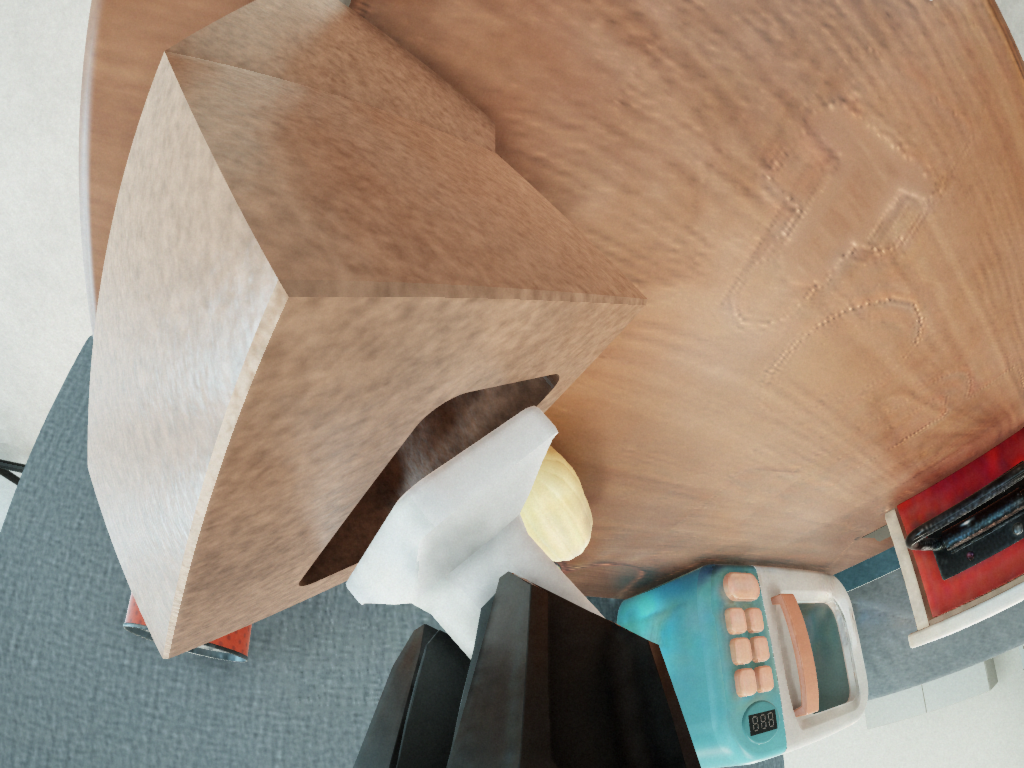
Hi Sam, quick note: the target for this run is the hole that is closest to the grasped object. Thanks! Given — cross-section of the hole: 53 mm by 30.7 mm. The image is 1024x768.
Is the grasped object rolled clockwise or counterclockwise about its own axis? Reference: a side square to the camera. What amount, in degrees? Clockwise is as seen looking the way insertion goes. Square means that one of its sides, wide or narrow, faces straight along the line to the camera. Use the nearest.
Clockwise, 26 deg

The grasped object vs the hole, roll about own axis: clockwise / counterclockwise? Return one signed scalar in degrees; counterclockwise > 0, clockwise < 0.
18

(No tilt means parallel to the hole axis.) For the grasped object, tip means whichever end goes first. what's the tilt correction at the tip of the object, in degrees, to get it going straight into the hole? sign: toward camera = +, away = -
-5°

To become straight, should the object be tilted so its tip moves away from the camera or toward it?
It should be tilted so its tip moves away from the camera.

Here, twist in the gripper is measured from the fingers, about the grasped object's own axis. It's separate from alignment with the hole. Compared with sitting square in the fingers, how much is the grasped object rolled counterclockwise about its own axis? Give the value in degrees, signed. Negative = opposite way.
16

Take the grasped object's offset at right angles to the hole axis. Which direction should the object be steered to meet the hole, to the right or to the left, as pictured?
It should be steered to the right.

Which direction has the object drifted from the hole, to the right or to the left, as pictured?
It has drifted to the left.

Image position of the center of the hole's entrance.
(418, 492)

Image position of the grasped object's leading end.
(424, 508)

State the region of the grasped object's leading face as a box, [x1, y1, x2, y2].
[340, 393, 544, 587]

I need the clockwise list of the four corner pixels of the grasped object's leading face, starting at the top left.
(398, 492), (544, 393), (437, 517), (340, 587)

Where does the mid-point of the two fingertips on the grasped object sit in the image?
(519, 628)

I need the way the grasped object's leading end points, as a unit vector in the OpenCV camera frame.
[-0.65, -0.74, 0.19]

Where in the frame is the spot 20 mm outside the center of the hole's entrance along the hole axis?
(493, 595)

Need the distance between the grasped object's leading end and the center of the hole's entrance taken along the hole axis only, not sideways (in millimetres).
3 mm

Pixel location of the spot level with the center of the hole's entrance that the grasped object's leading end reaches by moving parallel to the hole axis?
(415, 495)

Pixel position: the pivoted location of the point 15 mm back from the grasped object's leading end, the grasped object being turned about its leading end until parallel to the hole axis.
(480, 586)
